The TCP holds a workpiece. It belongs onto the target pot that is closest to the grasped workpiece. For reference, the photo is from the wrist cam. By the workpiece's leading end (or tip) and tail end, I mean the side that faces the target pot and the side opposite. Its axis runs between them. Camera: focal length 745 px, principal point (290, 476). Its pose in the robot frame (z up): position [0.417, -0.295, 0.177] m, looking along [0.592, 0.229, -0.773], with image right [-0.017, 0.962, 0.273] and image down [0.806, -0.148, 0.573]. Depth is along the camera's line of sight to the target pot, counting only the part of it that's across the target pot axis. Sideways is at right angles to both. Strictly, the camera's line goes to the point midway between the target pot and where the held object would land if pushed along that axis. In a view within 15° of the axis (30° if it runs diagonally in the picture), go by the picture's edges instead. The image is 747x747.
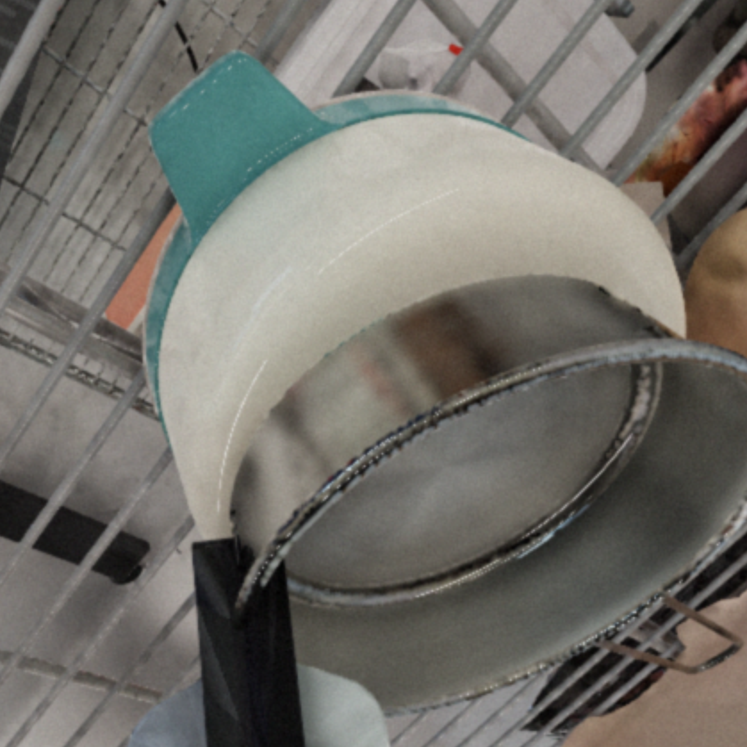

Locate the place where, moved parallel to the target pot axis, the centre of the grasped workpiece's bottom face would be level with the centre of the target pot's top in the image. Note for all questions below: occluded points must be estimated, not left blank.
(415, 427)
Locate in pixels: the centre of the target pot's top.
(459, 450)
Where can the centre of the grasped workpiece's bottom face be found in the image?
(441, 461)
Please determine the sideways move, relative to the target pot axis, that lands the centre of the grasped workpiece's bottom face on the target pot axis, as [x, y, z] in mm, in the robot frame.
[7.8, 11.5, 0.0]
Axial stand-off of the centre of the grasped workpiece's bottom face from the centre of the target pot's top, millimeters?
12.8 mm
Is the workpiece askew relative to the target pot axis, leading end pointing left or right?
right
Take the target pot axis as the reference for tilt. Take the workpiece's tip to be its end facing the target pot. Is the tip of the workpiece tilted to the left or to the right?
The tip is tilted to the right.
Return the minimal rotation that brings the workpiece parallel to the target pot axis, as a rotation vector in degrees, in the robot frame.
[1, -11, 0]
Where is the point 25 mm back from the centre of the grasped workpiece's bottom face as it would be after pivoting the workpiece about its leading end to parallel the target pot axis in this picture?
(504, 542)
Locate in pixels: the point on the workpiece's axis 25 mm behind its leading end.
(500, 560)
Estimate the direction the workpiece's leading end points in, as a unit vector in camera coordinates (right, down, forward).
[-0.29, -0.72, 0.63]
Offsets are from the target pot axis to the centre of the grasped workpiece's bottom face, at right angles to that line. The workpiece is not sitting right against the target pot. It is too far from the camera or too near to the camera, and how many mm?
Too near to the camera, by 13.2 mm.
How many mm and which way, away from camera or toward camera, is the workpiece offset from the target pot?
13.2 mm toward the camera.
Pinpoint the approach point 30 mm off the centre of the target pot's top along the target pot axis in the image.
(530, 536)
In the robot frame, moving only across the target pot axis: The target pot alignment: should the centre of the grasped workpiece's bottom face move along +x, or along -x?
+x
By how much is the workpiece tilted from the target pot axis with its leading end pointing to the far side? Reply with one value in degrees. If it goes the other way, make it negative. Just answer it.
-10
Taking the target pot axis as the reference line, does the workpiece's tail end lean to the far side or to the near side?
far side
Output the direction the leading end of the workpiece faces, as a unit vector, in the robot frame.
[-0.20, -0.03, -0.98]
